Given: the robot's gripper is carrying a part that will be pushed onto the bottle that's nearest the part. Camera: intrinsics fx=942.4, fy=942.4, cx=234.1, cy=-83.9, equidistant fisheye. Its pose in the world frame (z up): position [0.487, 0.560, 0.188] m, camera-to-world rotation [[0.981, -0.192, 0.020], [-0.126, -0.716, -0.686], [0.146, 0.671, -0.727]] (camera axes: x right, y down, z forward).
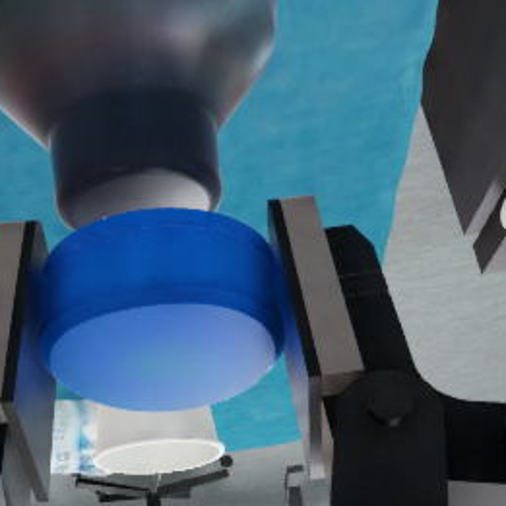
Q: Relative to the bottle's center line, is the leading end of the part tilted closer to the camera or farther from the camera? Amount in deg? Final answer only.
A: Farther, 11°
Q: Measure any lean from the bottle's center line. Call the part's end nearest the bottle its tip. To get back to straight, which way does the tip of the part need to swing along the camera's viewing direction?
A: Toward the camera
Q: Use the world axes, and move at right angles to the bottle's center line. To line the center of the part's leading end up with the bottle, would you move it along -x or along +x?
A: -x
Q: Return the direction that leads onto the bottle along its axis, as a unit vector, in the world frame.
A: [0.00, 0.00, -1.00]
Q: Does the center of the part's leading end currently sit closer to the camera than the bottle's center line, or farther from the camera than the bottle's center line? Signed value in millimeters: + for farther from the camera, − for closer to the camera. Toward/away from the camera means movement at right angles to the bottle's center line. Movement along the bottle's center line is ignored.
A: -8.5
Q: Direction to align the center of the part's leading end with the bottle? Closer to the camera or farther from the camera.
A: Farther
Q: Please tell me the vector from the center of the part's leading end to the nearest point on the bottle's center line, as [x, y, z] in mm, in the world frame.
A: [-3.1, -8.2, 0.0]
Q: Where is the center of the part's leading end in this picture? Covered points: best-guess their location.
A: (159, 277)
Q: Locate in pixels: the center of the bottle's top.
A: (140, 210)
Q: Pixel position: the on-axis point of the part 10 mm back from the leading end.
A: (163, 333)
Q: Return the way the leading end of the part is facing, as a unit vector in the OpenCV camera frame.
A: [-0.11, -0.52, 0.85]
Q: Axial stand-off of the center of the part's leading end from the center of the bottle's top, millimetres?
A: 16.8 mm
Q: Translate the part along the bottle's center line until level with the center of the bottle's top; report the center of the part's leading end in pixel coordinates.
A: (148, 182)
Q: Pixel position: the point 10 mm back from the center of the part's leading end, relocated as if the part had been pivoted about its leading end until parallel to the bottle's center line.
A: (166, 339)
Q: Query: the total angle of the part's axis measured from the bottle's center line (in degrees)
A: 11°
